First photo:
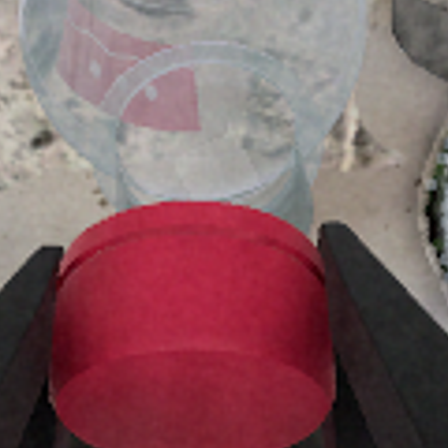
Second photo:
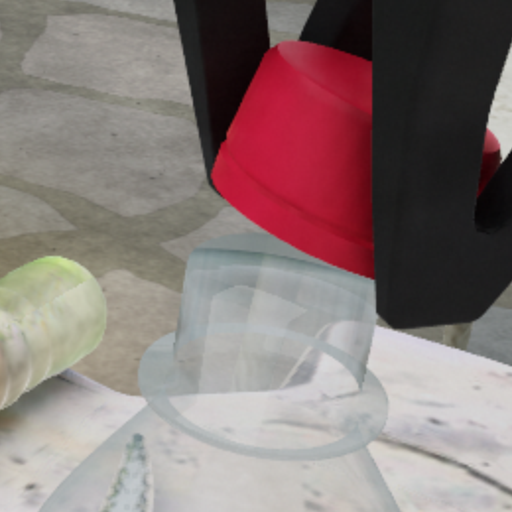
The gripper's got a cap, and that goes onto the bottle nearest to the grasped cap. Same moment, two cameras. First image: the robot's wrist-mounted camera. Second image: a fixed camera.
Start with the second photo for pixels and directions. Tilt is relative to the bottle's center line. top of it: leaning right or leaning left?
right

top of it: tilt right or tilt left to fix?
left

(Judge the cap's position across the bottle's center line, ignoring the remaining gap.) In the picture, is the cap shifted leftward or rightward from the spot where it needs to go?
It's shifted rightward.

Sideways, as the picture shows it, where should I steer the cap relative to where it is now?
Further left

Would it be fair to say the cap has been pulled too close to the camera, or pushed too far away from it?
pulled

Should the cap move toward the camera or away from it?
away

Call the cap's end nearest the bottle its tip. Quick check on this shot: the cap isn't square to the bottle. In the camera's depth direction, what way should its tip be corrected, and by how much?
Away from the camera, 7°
